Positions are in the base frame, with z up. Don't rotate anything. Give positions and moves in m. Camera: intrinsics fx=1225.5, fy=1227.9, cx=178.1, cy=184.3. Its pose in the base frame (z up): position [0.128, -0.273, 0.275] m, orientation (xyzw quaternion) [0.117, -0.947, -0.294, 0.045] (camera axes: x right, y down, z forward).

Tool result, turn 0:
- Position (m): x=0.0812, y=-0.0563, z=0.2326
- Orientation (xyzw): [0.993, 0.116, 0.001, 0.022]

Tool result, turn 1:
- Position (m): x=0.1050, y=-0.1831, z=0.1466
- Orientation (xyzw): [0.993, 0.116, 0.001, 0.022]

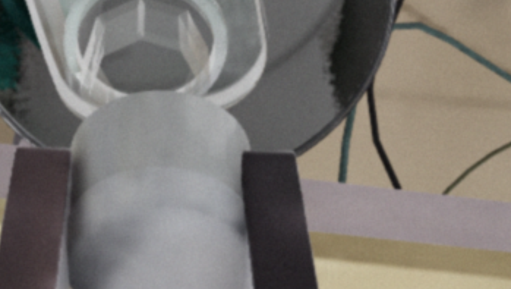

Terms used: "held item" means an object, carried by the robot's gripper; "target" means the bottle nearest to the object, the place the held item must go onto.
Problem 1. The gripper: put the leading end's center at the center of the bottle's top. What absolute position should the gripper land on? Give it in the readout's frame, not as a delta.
x=0.1071, y=-0.1827, z=0.1299

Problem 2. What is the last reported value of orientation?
[0.993, 0.116, 0.001, 0.022]

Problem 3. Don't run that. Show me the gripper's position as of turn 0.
x=0.0812, y=-0.0563, z=0.2326

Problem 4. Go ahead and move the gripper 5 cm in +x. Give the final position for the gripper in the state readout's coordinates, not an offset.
x=0.1550, y=-0.1831, z=0.1466
